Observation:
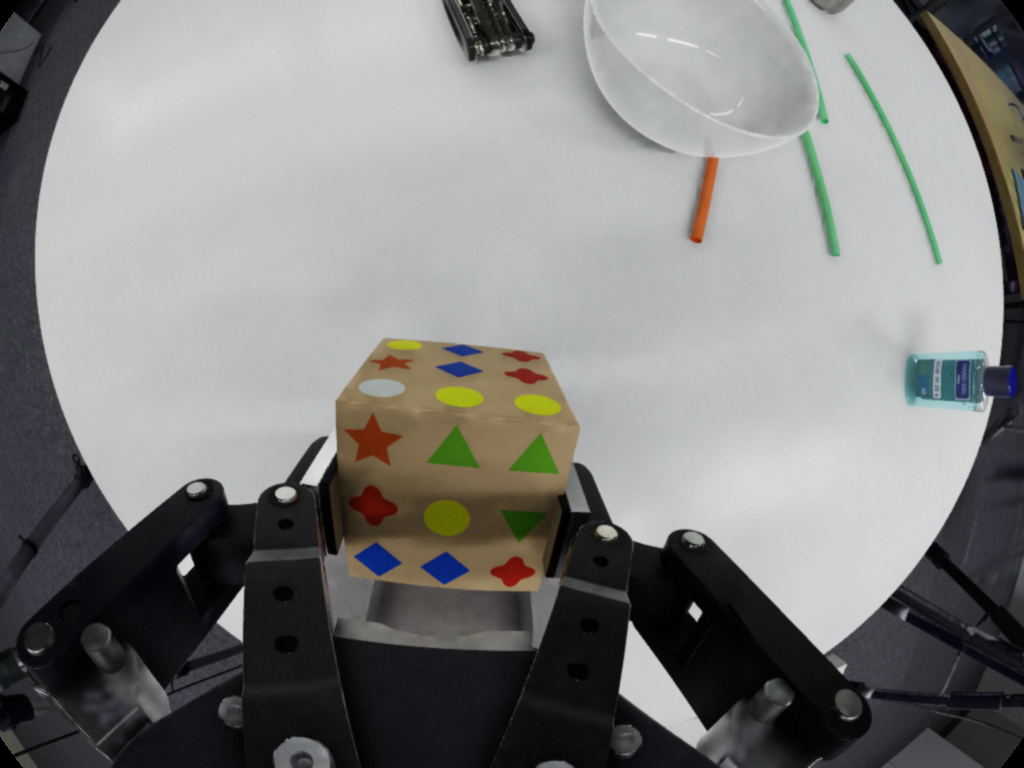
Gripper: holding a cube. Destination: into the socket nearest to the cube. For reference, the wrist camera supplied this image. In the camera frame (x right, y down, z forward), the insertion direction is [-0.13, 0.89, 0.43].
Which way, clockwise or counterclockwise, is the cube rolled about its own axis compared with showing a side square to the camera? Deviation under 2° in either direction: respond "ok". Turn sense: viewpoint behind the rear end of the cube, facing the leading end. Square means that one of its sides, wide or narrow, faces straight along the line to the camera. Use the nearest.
ok
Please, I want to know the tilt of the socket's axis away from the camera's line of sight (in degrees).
37.9
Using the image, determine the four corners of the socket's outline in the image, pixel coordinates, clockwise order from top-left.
(389, 516), (523, 528), (535, 645), (363, 632)
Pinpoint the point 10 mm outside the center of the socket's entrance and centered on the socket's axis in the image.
(454, 559)
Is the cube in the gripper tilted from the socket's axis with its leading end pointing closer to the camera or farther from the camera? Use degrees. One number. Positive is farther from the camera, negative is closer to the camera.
-5.1
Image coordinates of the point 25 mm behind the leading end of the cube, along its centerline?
(452, 464)
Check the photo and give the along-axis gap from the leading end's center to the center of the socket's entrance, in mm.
25.7
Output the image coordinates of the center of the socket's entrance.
(452, 576)
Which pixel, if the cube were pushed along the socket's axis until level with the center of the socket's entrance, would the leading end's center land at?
(446, 576)
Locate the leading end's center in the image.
(449, 529)
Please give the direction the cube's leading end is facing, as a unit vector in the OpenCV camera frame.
[-0.11, 0.93, 0.35]
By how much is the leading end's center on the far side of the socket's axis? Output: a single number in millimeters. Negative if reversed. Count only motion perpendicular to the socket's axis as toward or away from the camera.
-0.3
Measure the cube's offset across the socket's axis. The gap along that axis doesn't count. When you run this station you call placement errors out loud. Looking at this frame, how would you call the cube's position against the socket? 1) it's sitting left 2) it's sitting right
1
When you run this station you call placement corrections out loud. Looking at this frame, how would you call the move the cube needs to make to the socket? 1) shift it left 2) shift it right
2
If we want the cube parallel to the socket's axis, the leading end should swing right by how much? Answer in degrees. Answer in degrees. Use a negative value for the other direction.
-0.9
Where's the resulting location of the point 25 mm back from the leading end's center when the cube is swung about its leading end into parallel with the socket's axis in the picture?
(453, 469)
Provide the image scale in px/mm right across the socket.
2.7
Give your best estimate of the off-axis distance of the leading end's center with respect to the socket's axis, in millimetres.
2.3
